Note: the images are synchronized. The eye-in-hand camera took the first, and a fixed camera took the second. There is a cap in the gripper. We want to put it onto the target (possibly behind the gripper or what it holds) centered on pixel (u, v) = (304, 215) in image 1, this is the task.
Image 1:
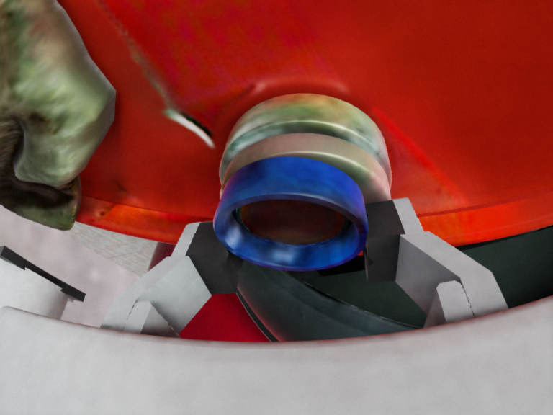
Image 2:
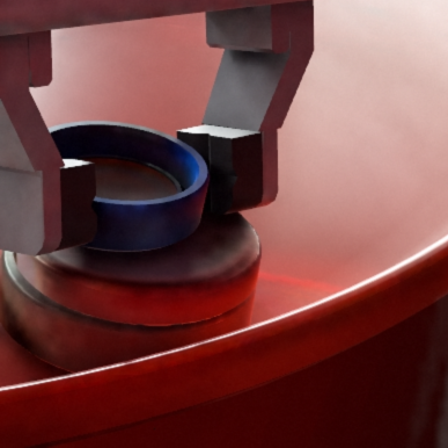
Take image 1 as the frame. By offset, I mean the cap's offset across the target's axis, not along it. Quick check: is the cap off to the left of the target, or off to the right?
It's off to the left.
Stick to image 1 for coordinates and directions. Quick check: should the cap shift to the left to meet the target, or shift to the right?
It should shift to the right.
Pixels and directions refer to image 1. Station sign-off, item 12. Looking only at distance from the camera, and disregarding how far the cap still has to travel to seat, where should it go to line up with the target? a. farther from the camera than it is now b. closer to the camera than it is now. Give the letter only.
a
